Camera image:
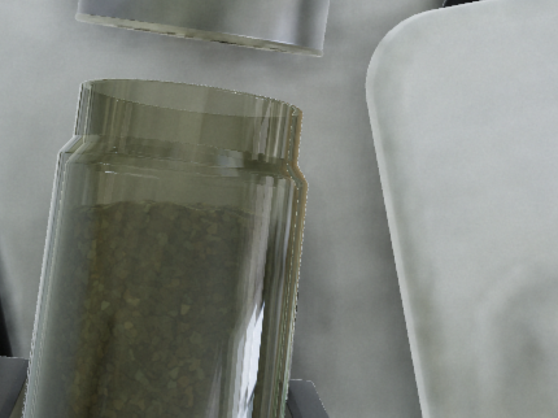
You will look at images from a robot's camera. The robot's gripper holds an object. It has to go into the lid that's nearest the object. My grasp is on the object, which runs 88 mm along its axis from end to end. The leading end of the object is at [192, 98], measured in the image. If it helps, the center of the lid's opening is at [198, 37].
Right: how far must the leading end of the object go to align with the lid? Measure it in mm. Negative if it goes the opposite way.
-0.4

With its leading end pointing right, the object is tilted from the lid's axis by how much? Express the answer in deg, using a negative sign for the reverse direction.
-1

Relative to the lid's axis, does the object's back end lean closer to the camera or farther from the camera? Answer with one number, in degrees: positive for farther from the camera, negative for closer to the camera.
-11

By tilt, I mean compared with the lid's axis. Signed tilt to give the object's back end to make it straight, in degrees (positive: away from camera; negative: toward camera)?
+11°
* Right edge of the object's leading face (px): [302, 111]
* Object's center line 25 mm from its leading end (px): [175, 236]
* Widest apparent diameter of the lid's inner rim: 225 px
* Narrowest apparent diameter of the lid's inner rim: 5 px
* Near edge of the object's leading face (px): [194, 82]
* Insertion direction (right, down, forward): [0.14, -0.99, -0.06]
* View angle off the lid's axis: 89°
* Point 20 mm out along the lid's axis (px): [183, 144]
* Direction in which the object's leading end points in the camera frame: [0.11, -0.99, 0.12]
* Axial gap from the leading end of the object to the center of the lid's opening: 11.1 mm
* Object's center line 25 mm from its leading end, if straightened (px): [173, 233]
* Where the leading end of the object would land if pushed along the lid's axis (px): [200, 37]
